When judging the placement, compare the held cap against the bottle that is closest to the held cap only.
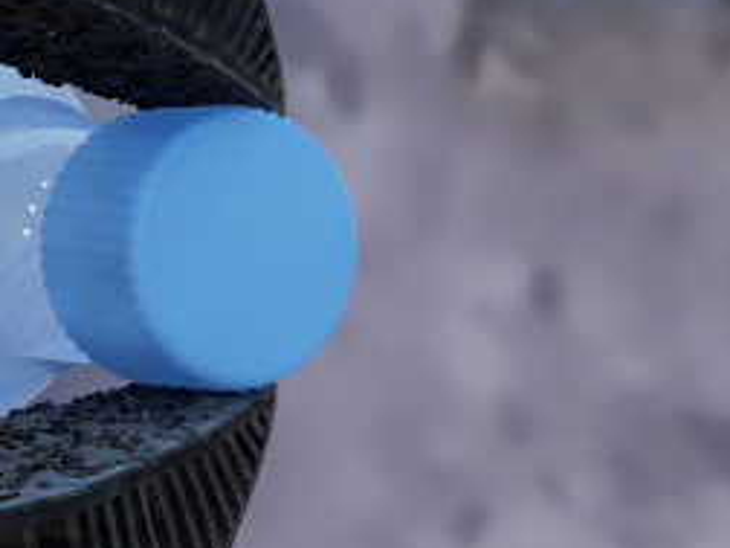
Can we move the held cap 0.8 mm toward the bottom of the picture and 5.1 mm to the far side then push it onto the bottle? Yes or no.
No. That move goes the wrong way. Swing the held cap's back end 3° toward the bottom of the picture and 3° to the far side, pivoting on its leading end. Shift the held cap 0.8 mm toward the bottom of the picture and 5.1 mm to the near side. Then slide it straight on.
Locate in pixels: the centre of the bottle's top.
[93, 247]
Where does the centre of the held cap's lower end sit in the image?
[166, 247]
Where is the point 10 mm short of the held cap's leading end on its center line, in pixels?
[229, 248]
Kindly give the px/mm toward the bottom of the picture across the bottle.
9.3
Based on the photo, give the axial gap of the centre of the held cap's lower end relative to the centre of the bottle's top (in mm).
5.0 mm
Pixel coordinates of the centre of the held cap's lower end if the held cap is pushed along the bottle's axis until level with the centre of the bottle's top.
[133, 244]
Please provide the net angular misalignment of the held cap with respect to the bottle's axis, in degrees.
5°
